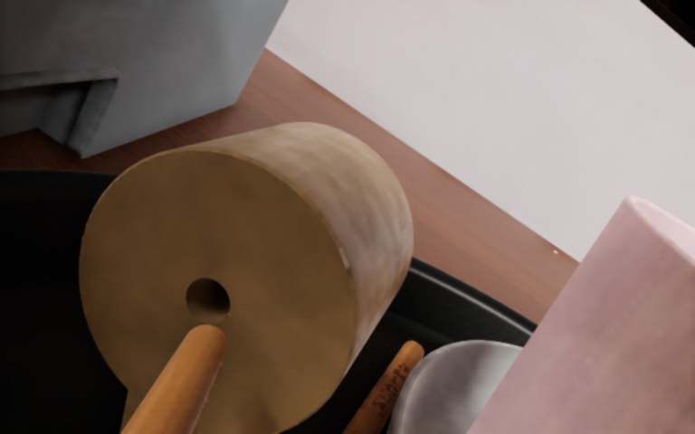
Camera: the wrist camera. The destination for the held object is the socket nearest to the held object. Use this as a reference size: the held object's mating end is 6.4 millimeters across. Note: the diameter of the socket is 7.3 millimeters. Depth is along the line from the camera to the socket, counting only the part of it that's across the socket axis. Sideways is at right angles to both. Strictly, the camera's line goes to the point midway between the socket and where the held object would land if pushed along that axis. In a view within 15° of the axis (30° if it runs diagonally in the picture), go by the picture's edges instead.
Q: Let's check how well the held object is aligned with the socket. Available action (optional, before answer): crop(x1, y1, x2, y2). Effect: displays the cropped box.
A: crop(40, 124, 350, 434)
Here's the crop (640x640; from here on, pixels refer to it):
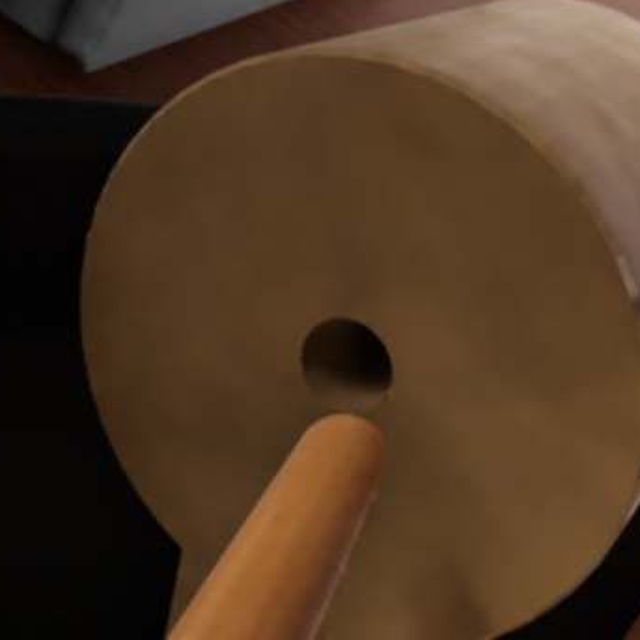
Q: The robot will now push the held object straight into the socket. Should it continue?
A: No. Tilt the held object's tail end 10 degrees up in the image and 12 degrees away from the camera, pivoting on its leading end. Shift the held object 4 mm up in the image and 4 mm away from the camera. Then guide it straight in.
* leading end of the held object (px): (346, 448)
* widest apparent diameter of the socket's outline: 101 px
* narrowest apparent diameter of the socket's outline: 85 px
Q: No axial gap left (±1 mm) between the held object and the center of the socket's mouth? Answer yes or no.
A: no
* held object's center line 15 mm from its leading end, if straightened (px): (211, 560)
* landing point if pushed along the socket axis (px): (421, 386)
